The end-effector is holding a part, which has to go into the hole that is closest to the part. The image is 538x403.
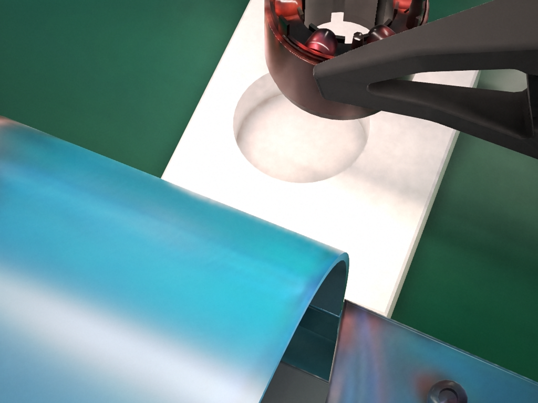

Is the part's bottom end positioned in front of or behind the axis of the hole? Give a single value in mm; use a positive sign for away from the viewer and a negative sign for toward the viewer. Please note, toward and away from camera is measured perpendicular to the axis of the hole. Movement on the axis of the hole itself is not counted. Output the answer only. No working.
-6.2
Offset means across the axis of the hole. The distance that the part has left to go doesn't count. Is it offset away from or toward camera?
Toward
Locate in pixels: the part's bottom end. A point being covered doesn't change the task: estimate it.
[341, 59]
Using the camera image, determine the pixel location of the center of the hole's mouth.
[301, 122]
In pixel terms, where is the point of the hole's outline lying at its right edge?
[370, 124]
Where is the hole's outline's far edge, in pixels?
[303, 65]
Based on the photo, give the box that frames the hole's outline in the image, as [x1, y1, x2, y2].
[233, 65, 369, 182]
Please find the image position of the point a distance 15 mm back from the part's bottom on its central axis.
[343, 31]
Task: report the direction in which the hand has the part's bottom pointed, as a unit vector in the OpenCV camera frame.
[0.00, 0.45, 0.89]
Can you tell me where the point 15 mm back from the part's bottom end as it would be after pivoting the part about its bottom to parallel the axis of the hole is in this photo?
[342, 31]
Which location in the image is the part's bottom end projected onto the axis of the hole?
[302, 42]
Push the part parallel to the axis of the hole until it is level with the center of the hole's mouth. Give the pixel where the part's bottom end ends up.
[335, 138]
